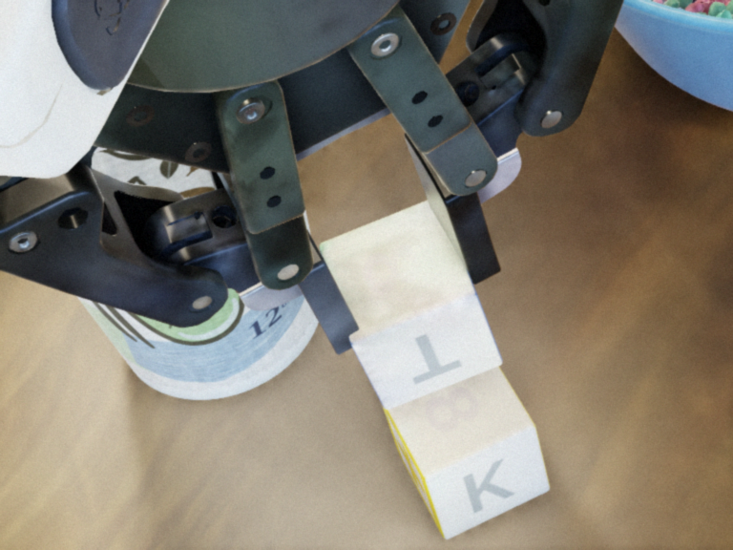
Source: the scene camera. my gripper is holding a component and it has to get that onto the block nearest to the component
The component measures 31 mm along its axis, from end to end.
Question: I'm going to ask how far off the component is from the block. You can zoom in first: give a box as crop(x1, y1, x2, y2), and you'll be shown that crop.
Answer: crop(180, 110, 620, 550)
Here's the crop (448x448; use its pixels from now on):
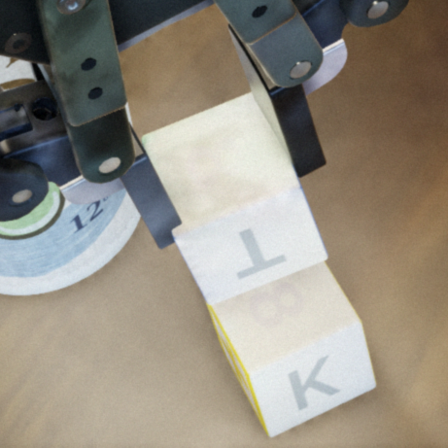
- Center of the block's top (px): (279, 303)
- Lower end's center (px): (251, 233)
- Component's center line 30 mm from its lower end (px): (219, 164)
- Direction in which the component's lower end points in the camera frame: [0.26, 0.53, 0.81]
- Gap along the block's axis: 15 mm
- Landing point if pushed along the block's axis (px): (262, 271)
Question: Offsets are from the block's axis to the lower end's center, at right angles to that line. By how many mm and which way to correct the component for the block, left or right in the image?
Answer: 2 mm right
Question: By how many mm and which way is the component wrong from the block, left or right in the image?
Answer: 2 mm left
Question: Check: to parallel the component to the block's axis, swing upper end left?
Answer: No
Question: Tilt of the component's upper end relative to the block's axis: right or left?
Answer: Left
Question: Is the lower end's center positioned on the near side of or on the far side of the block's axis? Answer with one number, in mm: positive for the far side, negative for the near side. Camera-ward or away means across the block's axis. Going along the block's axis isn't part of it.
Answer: 11
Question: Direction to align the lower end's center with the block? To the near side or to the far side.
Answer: Near side
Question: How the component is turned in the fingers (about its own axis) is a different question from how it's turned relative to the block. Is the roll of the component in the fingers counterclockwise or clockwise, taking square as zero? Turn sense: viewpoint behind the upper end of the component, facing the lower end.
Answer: Clockwise
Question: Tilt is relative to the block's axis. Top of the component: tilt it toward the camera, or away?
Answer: Away
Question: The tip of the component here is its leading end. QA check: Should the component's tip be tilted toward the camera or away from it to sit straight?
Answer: The tip should be tilted 6° toward the camera.
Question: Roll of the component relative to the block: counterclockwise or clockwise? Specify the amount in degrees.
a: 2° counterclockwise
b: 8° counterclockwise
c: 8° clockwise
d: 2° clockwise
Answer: c
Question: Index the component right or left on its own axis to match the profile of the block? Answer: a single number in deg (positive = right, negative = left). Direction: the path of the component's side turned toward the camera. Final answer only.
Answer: 8
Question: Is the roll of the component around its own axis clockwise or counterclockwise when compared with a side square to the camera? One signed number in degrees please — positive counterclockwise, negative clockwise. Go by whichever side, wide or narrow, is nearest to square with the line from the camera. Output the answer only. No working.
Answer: -4
